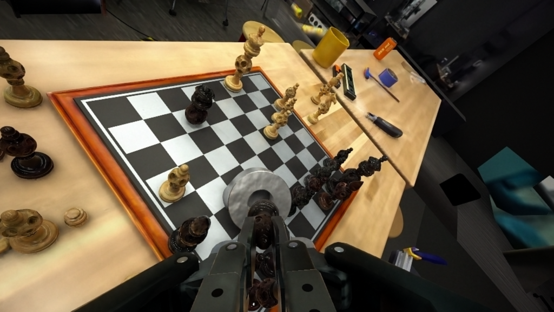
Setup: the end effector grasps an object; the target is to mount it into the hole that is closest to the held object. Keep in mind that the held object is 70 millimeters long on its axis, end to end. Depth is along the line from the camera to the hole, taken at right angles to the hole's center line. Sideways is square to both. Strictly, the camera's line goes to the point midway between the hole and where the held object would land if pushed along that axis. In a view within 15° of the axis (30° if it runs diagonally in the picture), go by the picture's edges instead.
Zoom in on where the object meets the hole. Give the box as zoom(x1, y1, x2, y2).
zoom(230, 160, 360, 290)
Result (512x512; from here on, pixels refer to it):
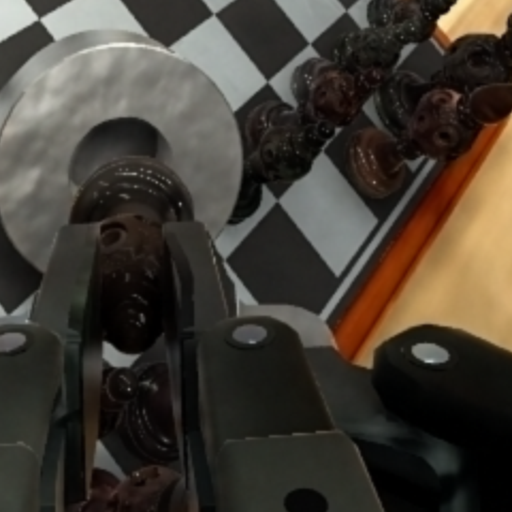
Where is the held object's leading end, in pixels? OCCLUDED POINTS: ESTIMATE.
(132, 217)
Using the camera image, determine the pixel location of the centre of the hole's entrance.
(122, 169)
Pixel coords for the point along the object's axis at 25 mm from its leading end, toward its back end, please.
(133, 248)
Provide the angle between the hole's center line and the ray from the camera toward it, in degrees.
18
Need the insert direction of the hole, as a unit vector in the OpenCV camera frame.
[-0.23, -0.06, 0.97]
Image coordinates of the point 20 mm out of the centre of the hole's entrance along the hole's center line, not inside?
(133, 190)
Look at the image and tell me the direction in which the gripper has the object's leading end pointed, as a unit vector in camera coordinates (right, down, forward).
[-0.07, 0.04, 1.00]
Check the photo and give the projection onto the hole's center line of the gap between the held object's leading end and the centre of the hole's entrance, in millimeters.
48.0
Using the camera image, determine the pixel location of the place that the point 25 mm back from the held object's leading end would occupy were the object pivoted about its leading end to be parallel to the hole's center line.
(153, 258)
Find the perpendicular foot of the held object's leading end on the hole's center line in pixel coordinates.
(154, 227)
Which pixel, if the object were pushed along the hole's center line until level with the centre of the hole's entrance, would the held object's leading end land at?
(104, 161)
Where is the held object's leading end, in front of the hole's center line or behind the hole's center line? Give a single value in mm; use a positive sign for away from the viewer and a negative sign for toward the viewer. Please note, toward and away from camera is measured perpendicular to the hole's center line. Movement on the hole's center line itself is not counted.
-4.7
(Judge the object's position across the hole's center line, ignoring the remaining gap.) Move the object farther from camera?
Yes
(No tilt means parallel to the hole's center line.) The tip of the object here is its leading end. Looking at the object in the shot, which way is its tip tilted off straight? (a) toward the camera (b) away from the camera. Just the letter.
b
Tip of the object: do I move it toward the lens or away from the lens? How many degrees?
Toward the lens, 9°
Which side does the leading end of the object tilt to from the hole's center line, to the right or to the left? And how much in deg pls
6° right
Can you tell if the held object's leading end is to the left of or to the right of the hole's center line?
Left
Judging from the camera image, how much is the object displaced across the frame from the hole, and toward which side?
3.3 mm toward the left
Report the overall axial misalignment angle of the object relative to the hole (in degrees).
11
